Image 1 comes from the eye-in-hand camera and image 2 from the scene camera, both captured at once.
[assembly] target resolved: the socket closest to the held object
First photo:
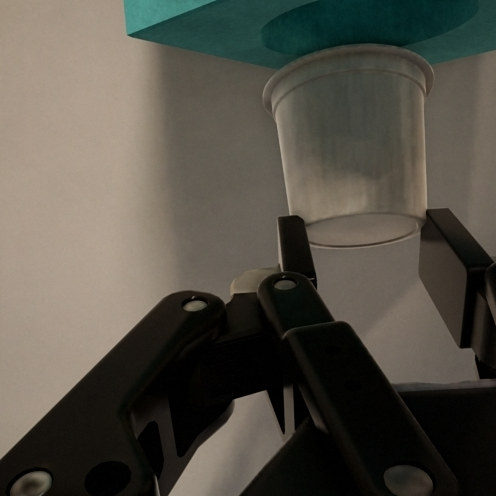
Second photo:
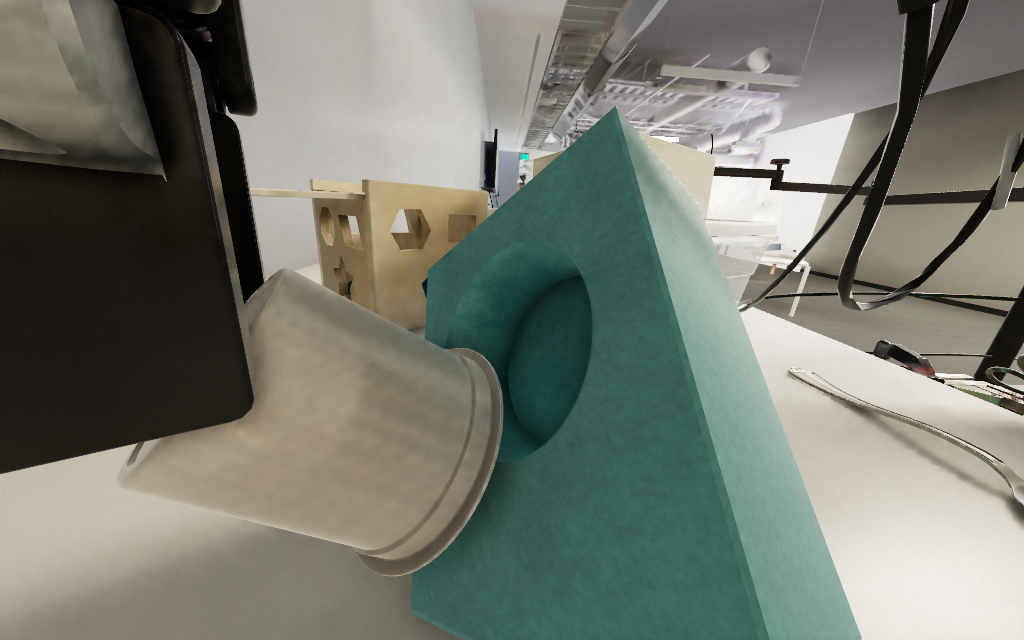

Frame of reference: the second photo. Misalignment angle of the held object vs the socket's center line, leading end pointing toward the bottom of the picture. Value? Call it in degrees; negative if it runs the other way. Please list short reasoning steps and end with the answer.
Leading end at x=421, y=443
30 mm back along its center line: x=295, y=393
If it were straight, that would be at x=270, y=442
The difference has a component of 52.9 px toward the top of the picture
At about 5.84 px/mm, that's 52.9 / 5.84 = 9.1 mm
Its rear end leans asin(9.1 / 30) = 18° that way, so its leading end points toward the bottom of the picture
Answer: 18
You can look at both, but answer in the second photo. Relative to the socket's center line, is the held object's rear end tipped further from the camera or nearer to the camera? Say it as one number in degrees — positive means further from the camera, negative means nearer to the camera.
-5
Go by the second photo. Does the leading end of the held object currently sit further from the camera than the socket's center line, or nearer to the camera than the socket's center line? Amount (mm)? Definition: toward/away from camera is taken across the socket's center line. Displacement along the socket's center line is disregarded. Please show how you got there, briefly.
The second photo: leading end at x=421, y=443, socket at x=500, y=344
The first photo: leading end at x=346, y=92, socket at x=365, y=27
Let g be the gap along the axis, d the offset away from the second photo's camera, and s the offset downward in the second photo
s ≈ 25.5 mm
In the second photo it looks 12.7 mm out along the axis: 0.78 g + 0.61 d - 0.12 s = 12.7
In the first photo it looks -6.8 mm across the axis (right is positive): -0.98 d + 0.21 s = -6.8
Solving: g = 10.5 mm, d = 12.4 mm
Answer: 12.4 mm further
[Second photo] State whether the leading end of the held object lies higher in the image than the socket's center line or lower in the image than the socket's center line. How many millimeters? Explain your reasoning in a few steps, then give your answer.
Leading end at x=421, y=443, socket at x=500, y=344
Gap along the axis ≈ 10.6 mm
Pushed straight in, it lands at x=458, y=443
Its miss has a component of 103.3 px toward the bottom of the picture
Scale that way ≈ 4.06 px/mm
Offset = 103.3 / 4.06 = 25.4 mm
Answer: 25.4 mm lower
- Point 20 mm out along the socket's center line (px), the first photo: x=370, y=107
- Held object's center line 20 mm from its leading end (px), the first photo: x=352, y=154
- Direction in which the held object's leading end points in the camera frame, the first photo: [-0.04, -0.97, 0.25]
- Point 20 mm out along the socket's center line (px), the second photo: x=428, y=326
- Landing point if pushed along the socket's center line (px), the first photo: x=343, y=56
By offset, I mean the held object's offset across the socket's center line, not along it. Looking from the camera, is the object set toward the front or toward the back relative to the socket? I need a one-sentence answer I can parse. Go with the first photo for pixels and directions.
It is set toward the back.
